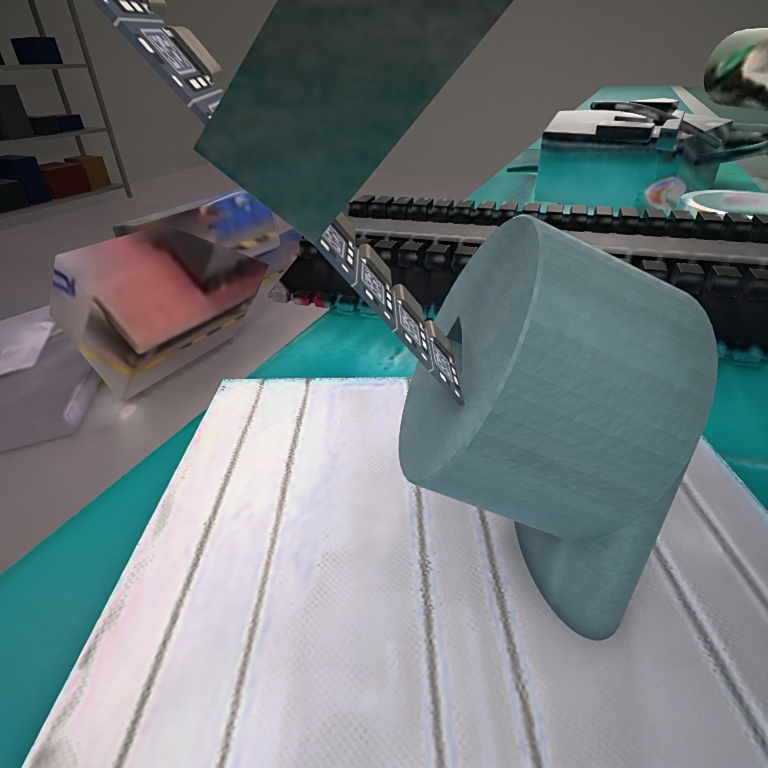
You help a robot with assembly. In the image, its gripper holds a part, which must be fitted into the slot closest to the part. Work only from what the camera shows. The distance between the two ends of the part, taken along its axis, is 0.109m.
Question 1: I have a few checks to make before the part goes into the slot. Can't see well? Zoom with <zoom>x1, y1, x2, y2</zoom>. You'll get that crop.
<zoom>190, 190, 550, 550</zoom>
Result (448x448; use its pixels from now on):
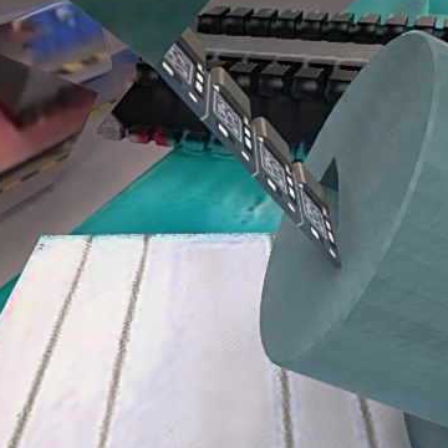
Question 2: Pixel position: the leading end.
(331, 232)
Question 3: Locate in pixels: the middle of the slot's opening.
(330, 197)
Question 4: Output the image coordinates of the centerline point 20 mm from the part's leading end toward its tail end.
(259, 150)
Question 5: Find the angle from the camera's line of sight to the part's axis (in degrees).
56
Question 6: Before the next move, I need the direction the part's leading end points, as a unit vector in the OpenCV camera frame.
[0.62, 0.62, 0.48]
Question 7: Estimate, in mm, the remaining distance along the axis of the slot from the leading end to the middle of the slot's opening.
1.1 mm
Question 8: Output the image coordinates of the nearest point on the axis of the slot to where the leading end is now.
(325, 195)
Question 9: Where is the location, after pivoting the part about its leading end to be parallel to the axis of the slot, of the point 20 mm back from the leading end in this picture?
(222, 187)
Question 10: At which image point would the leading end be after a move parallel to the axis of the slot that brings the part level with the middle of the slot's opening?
(336, 234)
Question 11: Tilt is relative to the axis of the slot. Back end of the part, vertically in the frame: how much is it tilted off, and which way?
22°, up
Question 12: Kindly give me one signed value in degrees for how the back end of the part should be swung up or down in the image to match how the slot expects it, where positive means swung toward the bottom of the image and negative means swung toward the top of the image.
+22°
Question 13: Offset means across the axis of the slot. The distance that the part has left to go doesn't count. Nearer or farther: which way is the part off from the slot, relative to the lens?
Nearer
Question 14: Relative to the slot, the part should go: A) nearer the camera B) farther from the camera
B
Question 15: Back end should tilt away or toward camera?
away
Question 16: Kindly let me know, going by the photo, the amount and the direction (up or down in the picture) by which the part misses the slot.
Down, 5.6 mm
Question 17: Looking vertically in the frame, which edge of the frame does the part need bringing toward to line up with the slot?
The top edge
